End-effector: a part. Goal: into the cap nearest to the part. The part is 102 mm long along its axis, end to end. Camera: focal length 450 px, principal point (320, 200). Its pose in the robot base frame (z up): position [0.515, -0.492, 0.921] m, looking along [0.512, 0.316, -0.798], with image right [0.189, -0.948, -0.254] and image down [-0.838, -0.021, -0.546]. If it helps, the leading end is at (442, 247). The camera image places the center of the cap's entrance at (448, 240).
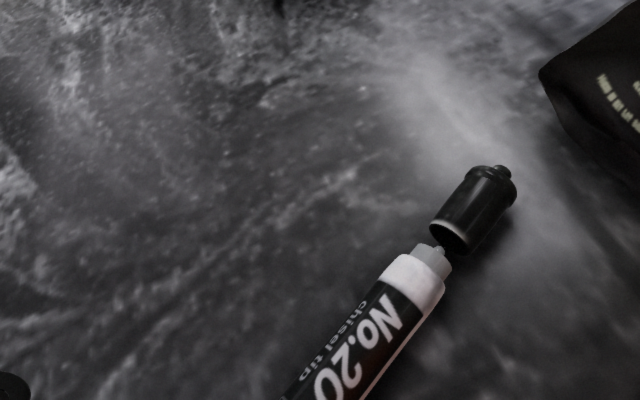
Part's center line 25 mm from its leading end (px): (391, 310)
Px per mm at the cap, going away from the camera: 1.2
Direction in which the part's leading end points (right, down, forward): [0.66, -0.69, 0.30]
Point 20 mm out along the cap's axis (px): (410, 289)
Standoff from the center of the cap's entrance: 4.0 mm
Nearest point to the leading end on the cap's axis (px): (441, 249)
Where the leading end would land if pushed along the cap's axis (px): (449, 238)

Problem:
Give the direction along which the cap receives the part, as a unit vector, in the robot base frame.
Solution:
[0.86, -0.52, 0.00]

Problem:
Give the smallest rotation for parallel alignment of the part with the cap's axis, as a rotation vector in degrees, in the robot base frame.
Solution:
[-1, -1, 0]

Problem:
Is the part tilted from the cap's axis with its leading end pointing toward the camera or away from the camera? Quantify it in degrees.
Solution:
Away, 1°
